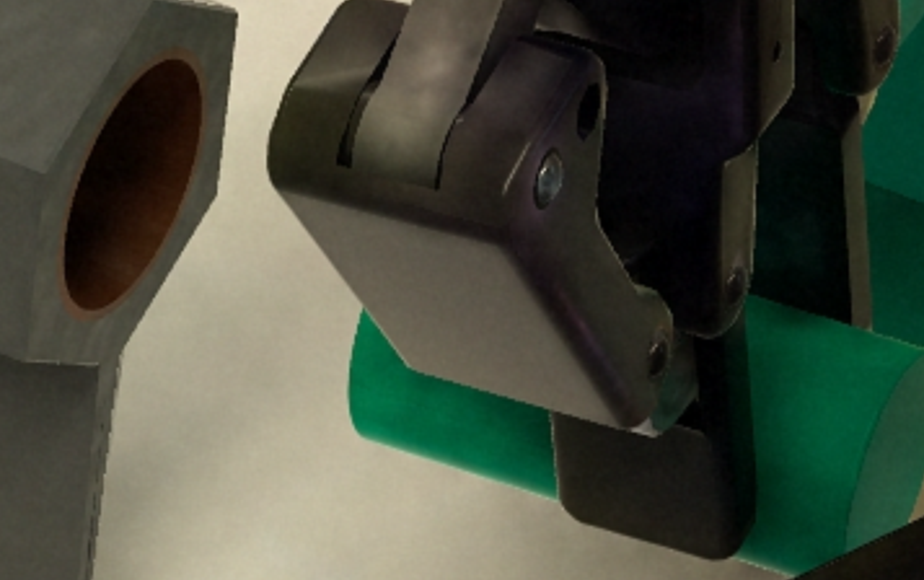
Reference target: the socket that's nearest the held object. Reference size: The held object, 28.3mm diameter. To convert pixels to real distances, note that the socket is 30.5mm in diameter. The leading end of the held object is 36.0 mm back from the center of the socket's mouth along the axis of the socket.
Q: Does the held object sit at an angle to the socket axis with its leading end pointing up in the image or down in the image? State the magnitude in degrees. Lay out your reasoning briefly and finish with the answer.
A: Leading end at (400, 318)
50 mm back along its center line: (812, 448)
If it were straight, that would be at (798, 478)
The difference has a component of 33.3 px up in the image
At about 9.13 px/mm, that's 33.3 / 9.13 = 3.6 mm
Its tail end leans asin(3.6 / 50) = 4° that way, so its leading end points down in the image
Answer: down, 4°
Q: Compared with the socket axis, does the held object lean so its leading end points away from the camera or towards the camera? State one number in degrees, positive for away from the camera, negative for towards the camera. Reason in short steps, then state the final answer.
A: If it were straight, the held object would be seen about 70° from end-on
It's seen about 71° from end-on
Its tail end leans 71 - 70 = 1° away from the camera, so its leading end points towards the camera
Answer: -1
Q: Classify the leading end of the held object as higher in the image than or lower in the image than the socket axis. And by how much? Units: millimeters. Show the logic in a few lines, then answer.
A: Leading end at (400, 318), socket at (133, 185)
Gap along the axis ≈ 36.0 mm
Pushed straight in, it lands at (125, 208)
Its miss has a component of 24.5 px down in the image
Scale that way ≈ 8.79 px/mm
Offset = 24.5 / 8.79 = 2.8 mm
Answer: lower, 2.8 mm
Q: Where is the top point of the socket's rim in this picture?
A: (183, 60)
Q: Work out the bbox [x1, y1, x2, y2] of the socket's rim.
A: [64, 58, 201, 310]
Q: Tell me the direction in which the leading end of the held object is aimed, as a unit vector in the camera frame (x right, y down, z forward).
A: [-0.89, -0.29, 0.36]
